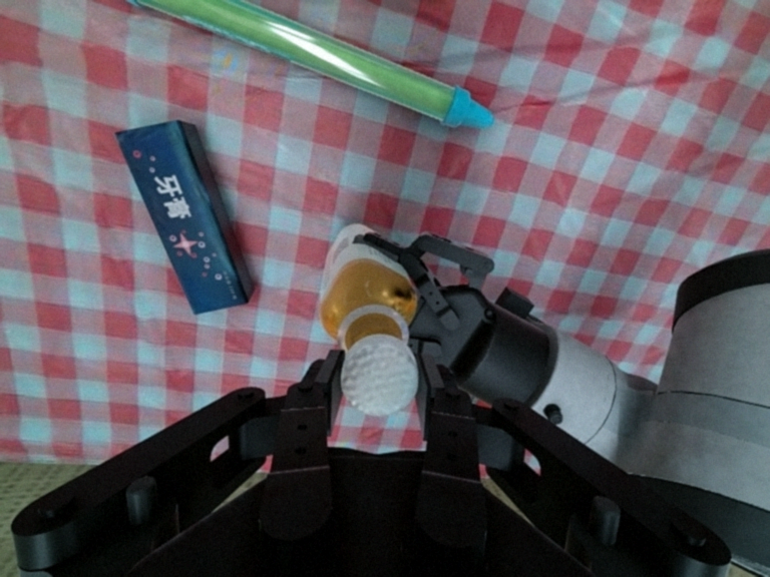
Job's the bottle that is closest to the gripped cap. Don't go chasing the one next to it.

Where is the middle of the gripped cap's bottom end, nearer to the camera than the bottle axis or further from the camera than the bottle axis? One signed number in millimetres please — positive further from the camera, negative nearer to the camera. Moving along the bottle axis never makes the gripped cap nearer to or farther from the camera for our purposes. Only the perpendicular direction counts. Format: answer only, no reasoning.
-3.4
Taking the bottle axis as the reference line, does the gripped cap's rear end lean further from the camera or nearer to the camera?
nearer
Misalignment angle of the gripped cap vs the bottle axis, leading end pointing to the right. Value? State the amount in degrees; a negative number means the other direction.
+5.1
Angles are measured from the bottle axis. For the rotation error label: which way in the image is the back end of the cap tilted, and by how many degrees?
Left, 5.1°
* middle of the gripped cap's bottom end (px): (380, 369)
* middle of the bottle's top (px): (375, 348)
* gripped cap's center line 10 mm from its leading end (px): (379, 378)
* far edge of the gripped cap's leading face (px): (384, 402)
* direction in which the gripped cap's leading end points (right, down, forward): [0.00, -0.17, 0.99]
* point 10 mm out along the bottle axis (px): (377, 359)
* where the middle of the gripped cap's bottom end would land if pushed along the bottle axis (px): (375, 343)
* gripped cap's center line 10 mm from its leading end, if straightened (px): (382, 382)
